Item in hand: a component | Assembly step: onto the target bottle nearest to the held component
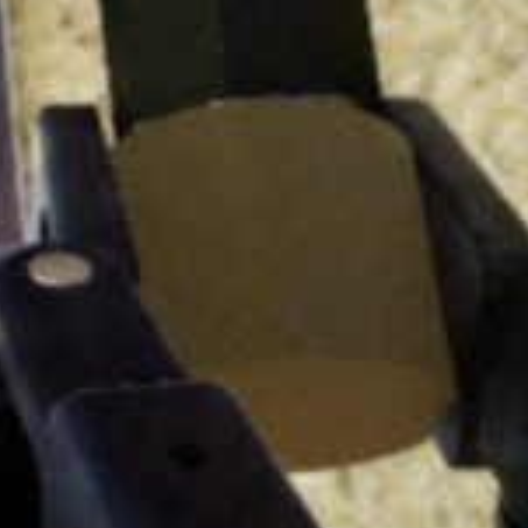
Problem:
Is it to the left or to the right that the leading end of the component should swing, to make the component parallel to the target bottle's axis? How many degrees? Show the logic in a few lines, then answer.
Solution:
Leading end at [246, 176]
20 mm back along its center line: [270, 365]
If it were straight, that would be at [273, 378]
The difference has a component of 1.7 px to the left
At about 10.76 px/mm, that's 1.7 / 10.76 = 0.2 mm
Its back end leans asin(0.2 / 20) = 1° that way, so its leading end points to the right
=> Left, 1 degree

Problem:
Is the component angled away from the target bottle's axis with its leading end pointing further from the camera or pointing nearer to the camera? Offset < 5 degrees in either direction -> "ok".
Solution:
Further
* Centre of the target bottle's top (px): [245, 129]
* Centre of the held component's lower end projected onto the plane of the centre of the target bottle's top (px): [240, 130]
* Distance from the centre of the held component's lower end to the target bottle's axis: 0.8 mm
